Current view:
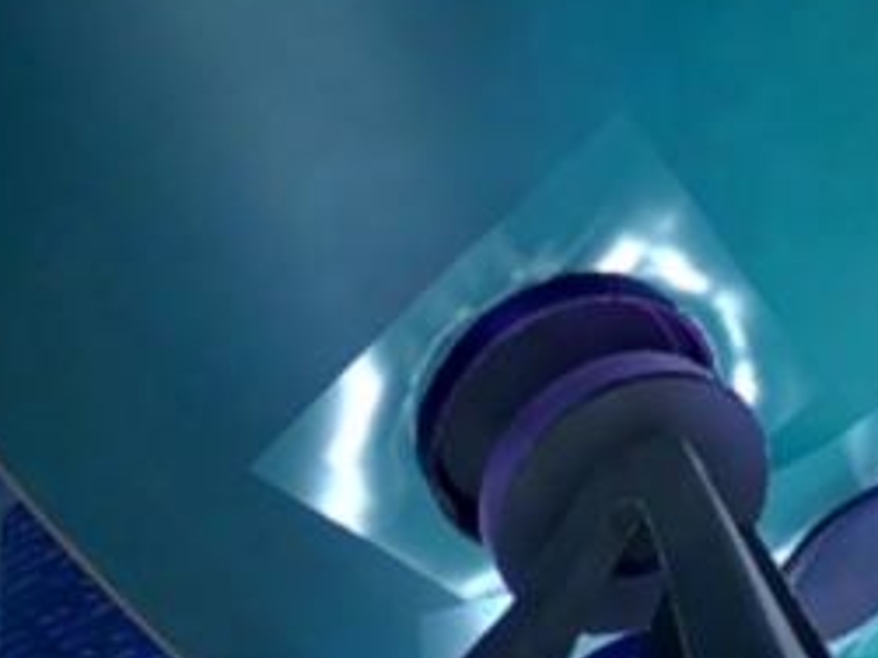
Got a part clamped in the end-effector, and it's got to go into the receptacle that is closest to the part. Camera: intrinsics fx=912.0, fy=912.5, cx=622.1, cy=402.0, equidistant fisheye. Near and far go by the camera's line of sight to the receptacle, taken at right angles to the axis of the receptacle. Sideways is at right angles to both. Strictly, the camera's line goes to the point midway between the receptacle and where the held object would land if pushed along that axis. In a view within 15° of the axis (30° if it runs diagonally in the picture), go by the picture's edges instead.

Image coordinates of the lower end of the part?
(615, 484)

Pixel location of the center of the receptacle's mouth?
(581, 435)

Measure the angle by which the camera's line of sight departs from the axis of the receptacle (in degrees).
44

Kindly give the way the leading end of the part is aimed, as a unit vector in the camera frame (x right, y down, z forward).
[-0.42, -0.40, 0.82]

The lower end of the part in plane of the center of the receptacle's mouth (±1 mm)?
No

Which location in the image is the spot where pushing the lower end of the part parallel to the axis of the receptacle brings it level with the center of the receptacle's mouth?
(590, 450)

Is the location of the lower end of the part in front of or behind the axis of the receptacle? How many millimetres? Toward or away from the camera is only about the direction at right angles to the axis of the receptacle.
4.7 mm behind

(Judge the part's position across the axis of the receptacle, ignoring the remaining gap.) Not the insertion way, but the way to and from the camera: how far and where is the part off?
4.7 mm too far from the camera

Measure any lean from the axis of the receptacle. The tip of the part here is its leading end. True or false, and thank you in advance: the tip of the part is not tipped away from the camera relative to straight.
False

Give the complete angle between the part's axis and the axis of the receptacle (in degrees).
10
